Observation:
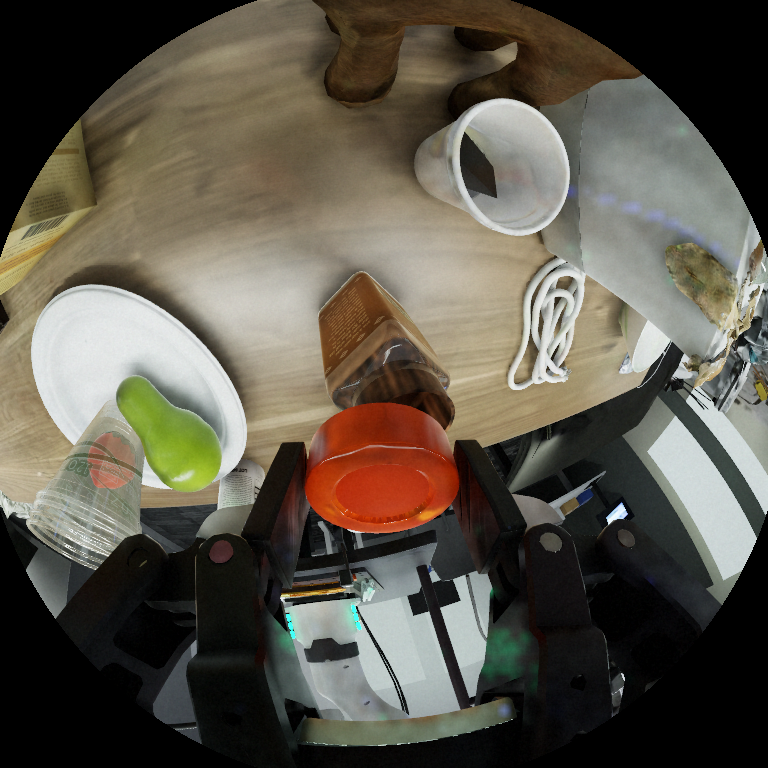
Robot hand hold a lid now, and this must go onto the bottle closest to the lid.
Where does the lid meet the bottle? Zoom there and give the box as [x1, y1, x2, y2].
[250, 290, 560, 600]
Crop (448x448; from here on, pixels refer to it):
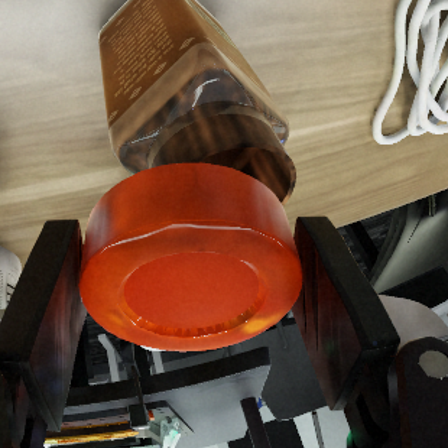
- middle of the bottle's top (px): (229, 198)
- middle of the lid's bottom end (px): (188, 244)
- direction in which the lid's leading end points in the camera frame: [-0.06, -0.52, 0.85]
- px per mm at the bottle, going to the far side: 2.4
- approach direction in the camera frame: [-0.24, -0.63, 0.74]
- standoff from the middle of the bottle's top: 14.3 mm
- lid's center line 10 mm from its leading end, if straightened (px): (199, 283)
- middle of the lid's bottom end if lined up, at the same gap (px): (247, 243)
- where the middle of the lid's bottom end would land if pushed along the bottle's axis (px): (174, 196)
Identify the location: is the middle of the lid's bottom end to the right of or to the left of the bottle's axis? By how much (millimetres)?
12.7 mm left
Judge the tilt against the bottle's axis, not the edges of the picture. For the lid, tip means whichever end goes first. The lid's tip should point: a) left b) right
a
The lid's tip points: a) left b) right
b
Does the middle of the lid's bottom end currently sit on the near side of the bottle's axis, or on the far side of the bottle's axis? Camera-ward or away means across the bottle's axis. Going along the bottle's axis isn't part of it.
near side
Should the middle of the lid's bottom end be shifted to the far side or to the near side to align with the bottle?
far side
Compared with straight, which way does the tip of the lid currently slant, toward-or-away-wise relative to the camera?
Away from the camera
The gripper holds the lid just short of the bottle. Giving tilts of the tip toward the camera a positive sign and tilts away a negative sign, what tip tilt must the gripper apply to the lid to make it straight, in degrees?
+11.4°
